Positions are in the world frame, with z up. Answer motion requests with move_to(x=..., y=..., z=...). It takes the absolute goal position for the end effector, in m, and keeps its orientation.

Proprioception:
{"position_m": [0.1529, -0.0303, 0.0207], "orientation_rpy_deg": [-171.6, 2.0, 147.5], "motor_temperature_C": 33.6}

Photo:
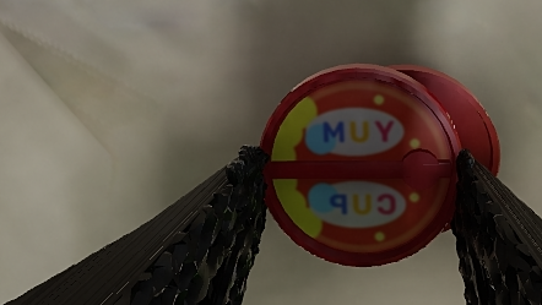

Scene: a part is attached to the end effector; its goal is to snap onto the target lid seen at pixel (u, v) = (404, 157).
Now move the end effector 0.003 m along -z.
move_to(x=0.1529, y=-0.0303, z=0.0177)
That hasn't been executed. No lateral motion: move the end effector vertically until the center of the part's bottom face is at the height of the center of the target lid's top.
move_to(x=0.1529, y=-0.0303, z=0.0138)
